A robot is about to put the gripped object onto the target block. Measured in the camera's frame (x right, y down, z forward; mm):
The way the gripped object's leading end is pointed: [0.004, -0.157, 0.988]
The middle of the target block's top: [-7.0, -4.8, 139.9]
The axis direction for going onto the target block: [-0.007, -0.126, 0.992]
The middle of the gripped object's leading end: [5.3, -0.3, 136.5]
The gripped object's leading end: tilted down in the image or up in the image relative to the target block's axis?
up
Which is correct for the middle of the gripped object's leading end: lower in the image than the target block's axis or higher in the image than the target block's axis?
lower
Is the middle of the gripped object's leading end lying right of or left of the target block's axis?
right
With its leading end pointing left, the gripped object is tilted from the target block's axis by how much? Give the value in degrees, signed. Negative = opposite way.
-1
